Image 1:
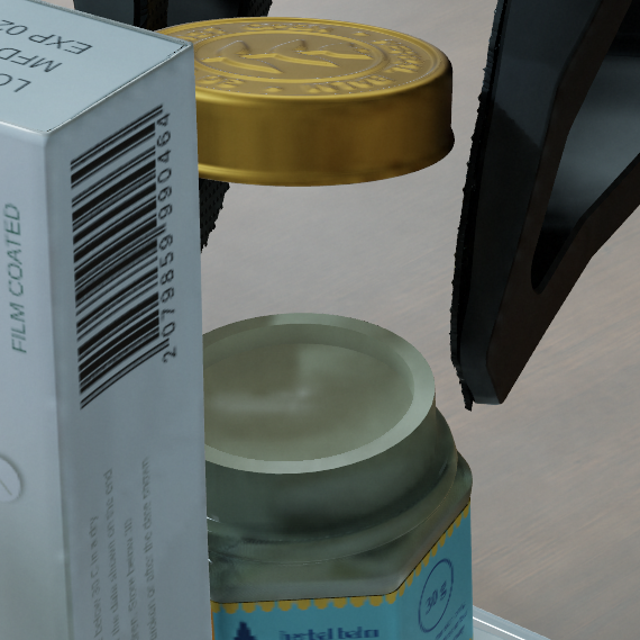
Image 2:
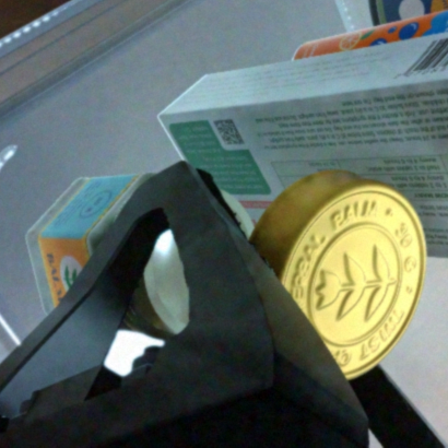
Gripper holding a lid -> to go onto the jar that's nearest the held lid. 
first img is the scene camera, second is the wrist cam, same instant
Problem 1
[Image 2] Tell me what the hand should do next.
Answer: Swing the lid's back end 13° toward the top of the picture and 7° to the far side, pivoting on its leading end. Move the lid 1 mm to the far side. Then push it straight on.
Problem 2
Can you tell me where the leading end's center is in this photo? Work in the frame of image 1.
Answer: (284, 139)
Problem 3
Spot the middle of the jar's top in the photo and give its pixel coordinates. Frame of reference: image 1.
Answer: (292, 390)
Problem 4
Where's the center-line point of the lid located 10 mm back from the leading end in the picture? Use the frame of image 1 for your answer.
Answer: (286, 57)
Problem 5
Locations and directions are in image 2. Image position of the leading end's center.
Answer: (321, 270)
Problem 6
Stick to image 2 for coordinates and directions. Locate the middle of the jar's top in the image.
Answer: (205, 261)
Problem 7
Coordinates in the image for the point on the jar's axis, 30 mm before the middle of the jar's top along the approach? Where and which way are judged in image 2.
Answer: (302, 268)
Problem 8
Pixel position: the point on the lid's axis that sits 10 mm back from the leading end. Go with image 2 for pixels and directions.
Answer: (356, 284)
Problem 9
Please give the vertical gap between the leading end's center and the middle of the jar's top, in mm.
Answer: 36 mm
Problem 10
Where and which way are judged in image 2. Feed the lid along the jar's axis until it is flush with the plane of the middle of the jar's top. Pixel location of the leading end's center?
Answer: (203, 261)
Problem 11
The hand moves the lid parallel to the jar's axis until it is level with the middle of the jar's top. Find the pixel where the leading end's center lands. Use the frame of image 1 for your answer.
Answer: (298, 388)
